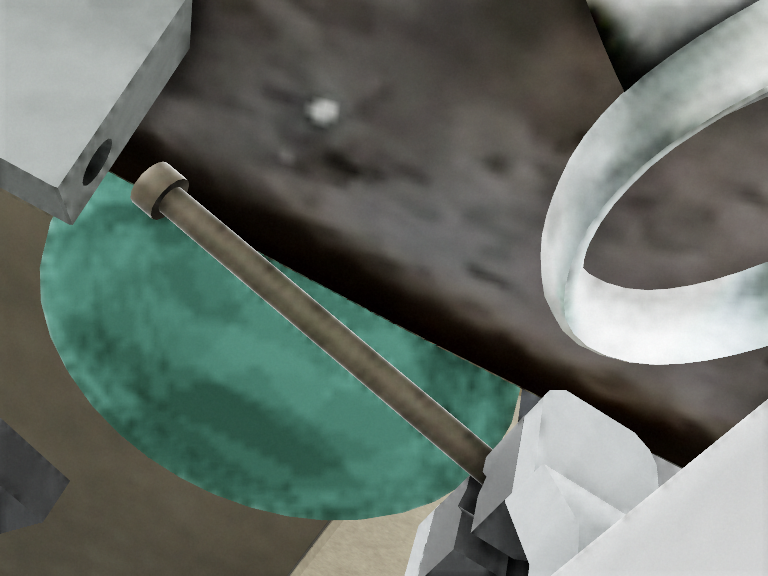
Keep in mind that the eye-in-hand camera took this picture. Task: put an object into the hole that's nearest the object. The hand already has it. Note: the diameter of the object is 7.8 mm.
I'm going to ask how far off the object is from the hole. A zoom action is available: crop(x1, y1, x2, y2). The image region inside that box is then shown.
crop(70, 0, 410, 340)
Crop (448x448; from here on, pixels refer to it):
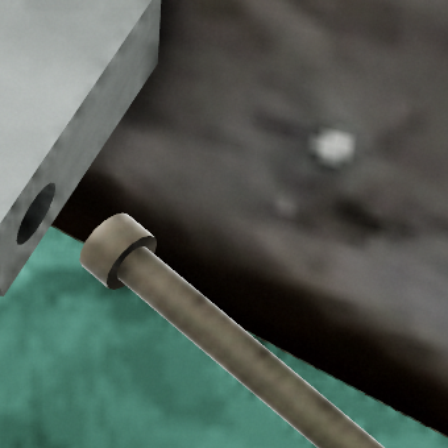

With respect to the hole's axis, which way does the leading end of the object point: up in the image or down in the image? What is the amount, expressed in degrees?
11° up

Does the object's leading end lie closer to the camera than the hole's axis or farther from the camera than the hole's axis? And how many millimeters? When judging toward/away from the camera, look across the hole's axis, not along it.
9.0 mm closer

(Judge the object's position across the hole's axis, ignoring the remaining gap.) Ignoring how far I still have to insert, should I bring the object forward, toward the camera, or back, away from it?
I should bring it back.

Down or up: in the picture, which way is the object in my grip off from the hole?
up

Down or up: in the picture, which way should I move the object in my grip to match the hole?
down

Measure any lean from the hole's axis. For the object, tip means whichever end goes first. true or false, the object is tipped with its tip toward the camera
false

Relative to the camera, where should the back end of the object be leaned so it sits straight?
Away from the camera

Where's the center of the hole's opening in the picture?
[36, 213]

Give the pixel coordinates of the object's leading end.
[105, 240]

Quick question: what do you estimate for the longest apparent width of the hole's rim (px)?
72

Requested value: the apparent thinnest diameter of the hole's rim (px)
18

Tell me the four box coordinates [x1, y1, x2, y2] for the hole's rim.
[16, 182, 55, 244]

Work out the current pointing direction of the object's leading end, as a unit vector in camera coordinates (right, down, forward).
[-0.77, -0.63, 0.12]

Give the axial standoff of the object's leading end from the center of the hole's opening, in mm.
10.3

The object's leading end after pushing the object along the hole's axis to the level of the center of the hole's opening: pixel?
[23, 195]
